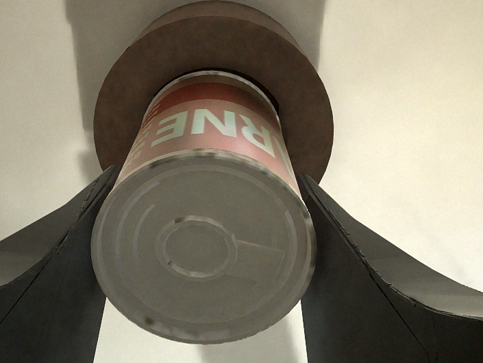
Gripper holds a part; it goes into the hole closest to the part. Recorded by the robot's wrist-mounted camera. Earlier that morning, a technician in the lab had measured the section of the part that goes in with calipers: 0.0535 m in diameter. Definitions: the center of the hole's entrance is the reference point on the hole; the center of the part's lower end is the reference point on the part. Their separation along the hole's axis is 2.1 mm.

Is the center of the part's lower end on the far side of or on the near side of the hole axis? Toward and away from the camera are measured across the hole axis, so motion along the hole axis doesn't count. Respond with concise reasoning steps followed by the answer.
Leading end at (211, 140), hole at (213, 140)
Gap along the axis ≈ 2.1 mm
Pushed straight in, it lands at (211, 138)
Its miss has a component of 2.1 px to the near side
Scale that way ≈ 2.42 px/mm
Offset = 2.1 / 2.42 = 0.9 mm
Final answer: Near side
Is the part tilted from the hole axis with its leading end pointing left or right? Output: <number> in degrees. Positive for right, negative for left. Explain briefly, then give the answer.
Leading end at (211, 140)
50 mm back along its center line: (208, 199)
If it were straight, that would be at (207, 203)
The difference has a component of 1.4 px right
At about 3.43 px/mm, that's 1.4 / 3.43 = 0.4 mm
Its tail end leans asin(0.4 / 50) = 0° that way
Final answer: 0
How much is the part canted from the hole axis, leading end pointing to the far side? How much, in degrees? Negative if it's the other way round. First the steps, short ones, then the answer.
Leading end at (211, 140)
50 mm back along its center line: (208, 199)
If it were straight, that would be at (207, 203)
The difference has a component of 3.5 px to the near side
At about 3.03 px/mm, that's 3.5 / 3.03 = 1.2 mm
Its tail end leans asin(1.2 / 50) = 1° that way, so its leading end points to the far side
Final answer: 1
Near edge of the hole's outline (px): (218, 67)
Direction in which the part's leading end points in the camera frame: [-0.02, -0.41, 0.91]
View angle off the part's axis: 20°
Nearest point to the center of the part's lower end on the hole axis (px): (213, 142)
